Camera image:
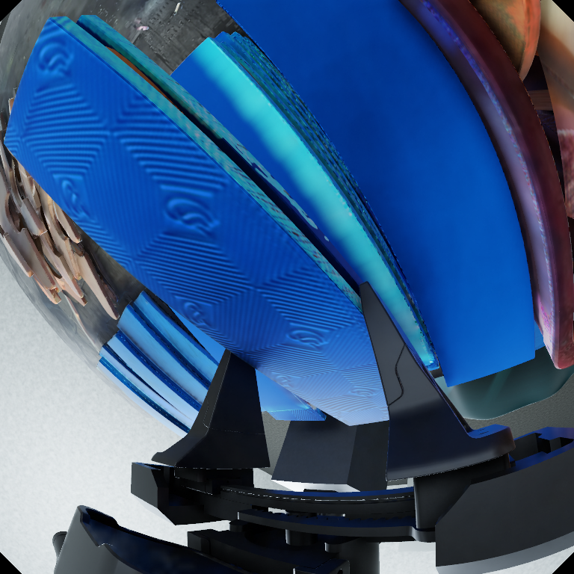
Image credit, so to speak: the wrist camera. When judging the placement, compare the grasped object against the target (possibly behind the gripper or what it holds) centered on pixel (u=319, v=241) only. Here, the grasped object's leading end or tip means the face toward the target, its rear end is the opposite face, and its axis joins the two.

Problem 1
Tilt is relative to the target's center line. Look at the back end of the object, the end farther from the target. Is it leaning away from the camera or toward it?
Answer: Away
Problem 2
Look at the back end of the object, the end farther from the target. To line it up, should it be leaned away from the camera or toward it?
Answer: Toward it
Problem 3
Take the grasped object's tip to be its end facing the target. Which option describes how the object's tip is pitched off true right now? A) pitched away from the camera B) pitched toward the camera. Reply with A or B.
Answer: B
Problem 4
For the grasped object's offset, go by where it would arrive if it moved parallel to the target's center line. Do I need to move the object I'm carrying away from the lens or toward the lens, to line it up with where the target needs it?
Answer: I need to move it toward the lens.
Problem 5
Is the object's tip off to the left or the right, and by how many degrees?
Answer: The left, 12°
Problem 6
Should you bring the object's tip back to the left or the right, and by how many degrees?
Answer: The right, 12°
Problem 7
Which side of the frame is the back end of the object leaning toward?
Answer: Right
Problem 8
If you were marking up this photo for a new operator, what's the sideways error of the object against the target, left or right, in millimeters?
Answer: Left, 1.5 mm
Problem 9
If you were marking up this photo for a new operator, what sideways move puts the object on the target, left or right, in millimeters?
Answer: Right, 1.5 mm
